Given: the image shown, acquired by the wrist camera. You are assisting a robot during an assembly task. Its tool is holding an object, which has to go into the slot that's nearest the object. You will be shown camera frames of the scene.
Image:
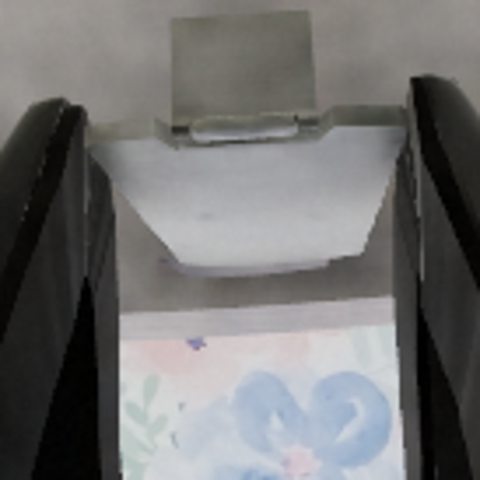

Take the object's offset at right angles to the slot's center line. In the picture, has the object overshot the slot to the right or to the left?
It has overshot to the right.
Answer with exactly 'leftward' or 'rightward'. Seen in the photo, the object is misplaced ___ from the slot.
rightward
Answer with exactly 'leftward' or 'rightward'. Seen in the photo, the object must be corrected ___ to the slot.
leftward
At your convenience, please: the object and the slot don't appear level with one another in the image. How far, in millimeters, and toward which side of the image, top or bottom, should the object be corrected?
Toward the top, 0.9 mm
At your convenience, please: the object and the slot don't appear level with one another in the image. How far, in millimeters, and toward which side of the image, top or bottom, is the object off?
Toward the bottom, 0.9 mm
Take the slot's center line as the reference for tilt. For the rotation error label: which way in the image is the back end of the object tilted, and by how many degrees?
Right, 5.6°
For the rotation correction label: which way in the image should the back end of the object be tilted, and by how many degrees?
Left, 5.6°
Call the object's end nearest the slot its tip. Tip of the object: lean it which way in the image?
Right
